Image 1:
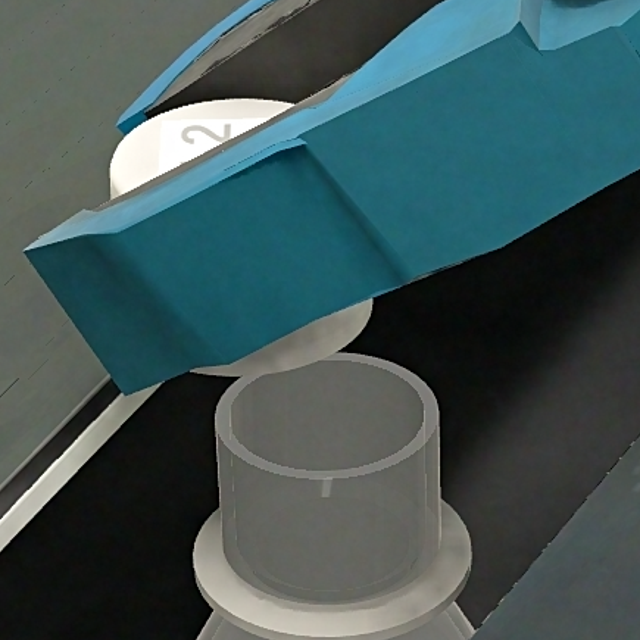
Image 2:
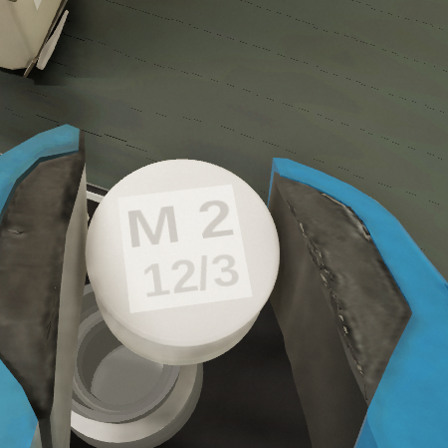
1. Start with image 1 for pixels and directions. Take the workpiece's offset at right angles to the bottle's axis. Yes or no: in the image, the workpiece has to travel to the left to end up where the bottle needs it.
No
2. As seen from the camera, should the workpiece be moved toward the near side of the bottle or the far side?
near
